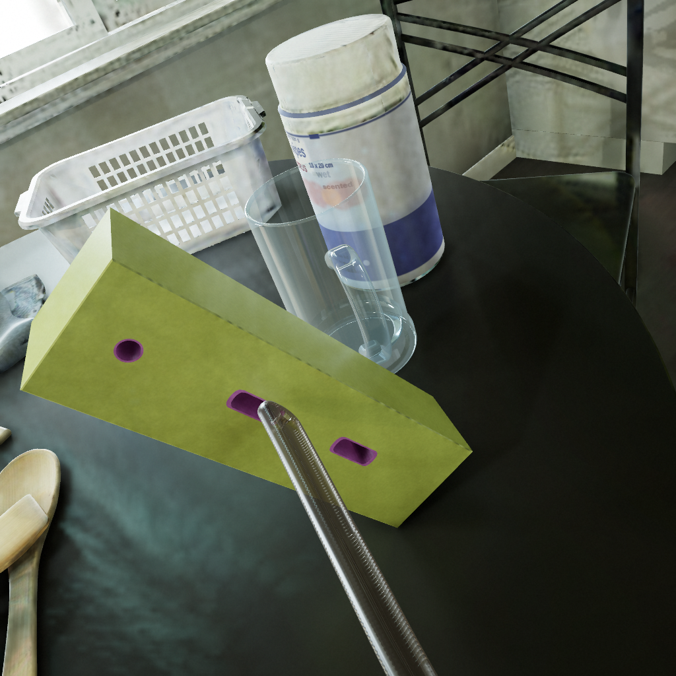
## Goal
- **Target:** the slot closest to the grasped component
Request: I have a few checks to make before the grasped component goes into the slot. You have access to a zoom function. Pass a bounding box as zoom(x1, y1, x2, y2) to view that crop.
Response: zoom(190, 310, 410, 530)
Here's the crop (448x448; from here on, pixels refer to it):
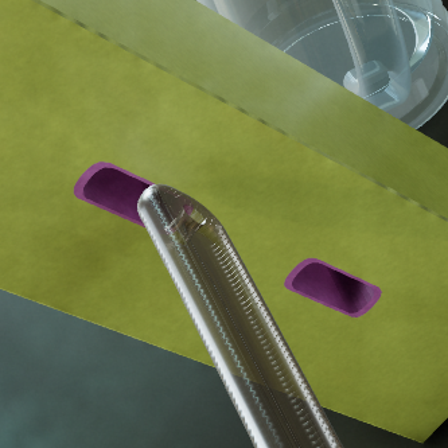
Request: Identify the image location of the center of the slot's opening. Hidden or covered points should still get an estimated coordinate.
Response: [135, 199]
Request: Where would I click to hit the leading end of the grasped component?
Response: [169, 197]
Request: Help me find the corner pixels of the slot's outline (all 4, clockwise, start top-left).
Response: [102, 163], [191, 203], [165, 233], [76, 194]
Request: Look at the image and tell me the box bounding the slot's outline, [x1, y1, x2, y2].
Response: [76, 163, 191, 233]
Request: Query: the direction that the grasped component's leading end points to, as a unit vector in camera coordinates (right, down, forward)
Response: [-0.38, -0.49, 0.78]
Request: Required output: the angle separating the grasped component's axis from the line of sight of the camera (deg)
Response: 41°
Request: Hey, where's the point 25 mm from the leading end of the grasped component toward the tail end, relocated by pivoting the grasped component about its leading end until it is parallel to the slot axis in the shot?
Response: [197, 271]
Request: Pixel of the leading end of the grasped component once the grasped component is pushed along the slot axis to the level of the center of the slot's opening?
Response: [165, 185]
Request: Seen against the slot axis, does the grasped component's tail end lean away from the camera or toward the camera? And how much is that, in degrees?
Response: Toward, 1°
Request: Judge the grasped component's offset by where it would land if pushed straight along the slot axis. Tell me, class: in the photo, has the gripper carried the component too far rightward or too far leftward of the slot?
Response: It has carried it too far rightward.
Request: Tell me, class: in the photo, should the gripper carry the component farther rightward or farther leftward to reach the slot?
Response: It should carry it farther leftward.
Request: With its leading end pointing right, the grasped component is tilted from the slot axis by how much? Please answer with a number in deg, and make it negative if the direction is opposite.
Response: -4
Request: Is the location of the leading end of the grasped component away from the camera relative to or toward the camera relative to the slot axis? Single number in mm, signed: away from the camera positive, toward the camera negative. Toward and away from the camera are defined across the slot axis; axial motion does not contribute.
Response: -1
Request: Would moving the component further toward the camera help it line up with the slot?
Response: No
